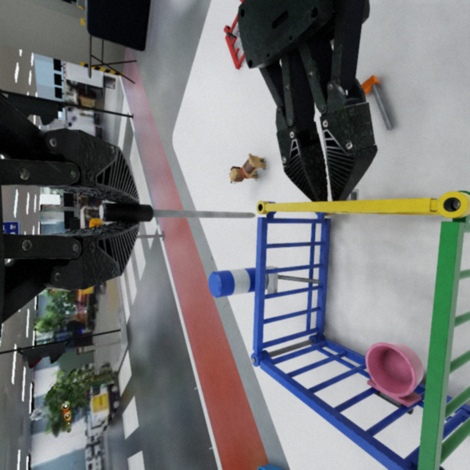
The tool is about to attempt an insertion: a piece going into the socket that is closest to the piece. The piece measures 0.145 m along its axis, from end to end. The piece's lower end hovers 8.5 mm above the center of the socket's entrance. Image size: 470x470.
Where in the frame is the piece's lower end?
(254, 215)

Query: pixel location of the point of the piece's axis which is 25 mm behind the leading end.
(235, 215)

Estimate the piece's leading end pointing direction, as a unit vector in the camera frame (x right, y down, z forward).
[0.76, -0.03, 0.65]

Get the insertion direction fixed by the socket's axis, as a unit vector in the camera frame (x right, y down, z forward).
[0.85, -0.02, 0.53]

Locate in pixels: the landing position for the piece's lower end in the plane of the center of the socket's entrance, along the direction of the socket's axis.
(260, 215)

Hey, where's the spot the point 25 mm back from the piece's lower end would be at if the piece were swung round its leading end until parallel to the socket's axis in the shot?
(233, 215)

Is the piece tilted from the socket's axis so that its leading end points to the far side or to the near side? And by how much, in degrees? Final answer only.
9° to the far side

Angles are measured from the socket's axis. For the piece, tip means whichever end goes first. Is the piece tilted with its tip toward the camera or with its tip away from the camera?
It's tilted 9° with its tip away from the camera.
